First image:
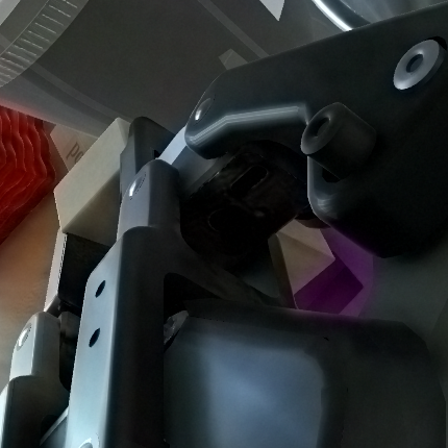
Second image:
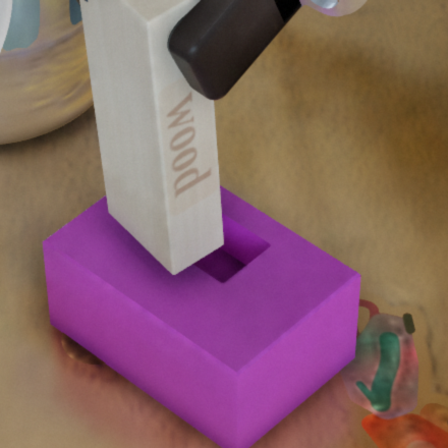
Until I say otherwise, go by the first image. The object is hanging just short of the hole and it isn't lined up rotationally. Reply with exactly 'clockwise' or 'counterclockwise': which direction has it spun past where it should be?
clockwise
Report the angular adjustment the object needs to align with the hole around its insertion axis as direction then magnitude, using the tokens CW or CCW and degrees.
CCW 10
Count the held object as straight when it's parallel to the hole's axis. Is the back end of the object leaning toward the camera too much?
No
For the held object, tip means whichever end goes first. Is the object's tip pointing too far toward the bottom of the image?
Yes
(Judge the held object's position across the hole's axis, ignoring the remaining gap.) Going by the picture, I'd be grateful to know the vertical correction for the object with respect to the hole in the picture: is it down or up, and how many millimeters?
Down, 6.9 mm
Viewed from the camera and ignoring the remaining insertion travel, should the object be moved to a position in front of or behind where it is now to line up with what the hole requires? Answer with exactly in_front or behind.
in_front
